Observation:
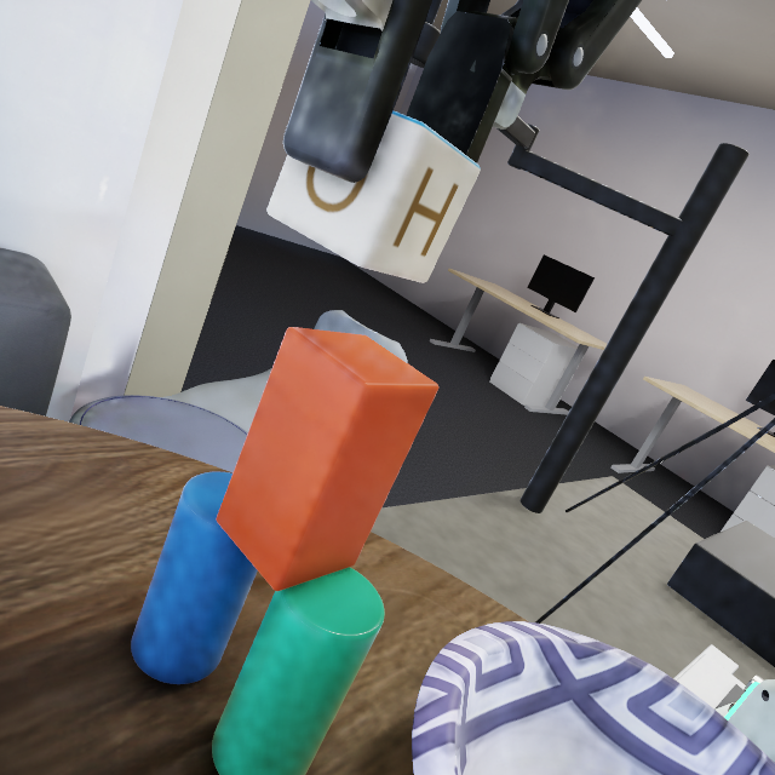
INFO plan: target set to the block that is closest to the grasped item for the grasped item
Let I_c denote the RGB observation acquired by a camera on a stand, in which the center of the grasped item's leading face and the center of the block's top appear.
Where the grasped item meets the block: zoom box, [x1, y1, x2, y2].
[160, 60, 590, 490]
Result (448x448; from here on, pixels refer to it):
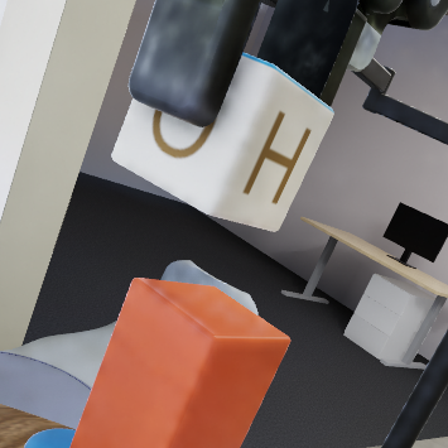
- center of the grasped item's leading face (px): (197, 198)
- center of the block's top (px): (214, 307)
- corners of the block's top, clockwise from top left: (130, 274), (214, 284), (294, 338), (214, 337)
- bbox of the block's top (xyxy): [130, 274, 294, 338]
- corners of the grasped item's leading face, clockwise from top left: (107, 158), (187, 184), (278, 234), (209, 216)
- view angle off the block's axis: 74.2°
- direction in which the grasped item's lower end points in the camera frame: [-0.42, 0.86, 0.28]
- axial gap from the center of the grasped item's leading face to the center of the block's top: 21.8 mm
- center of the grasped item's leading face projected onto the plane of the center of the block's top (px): (163, 283)
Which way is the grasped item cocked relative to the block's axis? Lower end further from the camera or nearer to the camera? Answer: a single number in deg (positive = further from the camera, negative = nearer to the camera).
-1.1
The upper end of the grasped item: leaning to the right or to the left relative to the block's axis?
right
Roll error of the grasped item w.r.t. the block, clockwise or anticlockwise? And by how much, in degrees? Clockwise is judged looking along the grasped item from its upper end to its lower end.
anticlockwise, 8.2°
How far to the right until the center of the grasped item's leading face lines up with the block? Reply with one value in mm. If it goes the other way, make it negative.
13.5
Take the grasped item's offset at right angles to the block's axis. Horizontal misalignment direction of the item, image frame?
left
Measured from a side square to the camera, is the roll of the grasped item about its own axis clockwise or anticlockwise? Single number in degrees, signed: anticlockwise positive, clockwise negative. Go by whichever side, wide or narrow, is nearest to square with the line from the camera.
-35.4
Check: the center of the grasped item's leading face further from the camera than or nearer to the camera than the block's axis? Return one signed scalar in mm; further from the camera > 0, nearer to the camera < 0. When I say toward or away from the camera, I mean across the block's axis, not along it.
2.8
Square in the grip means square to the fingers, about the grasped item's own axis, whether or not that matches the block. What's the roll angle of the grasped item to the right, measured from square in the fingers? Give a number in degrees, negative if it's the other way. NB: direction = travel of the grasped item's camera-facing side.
7.5
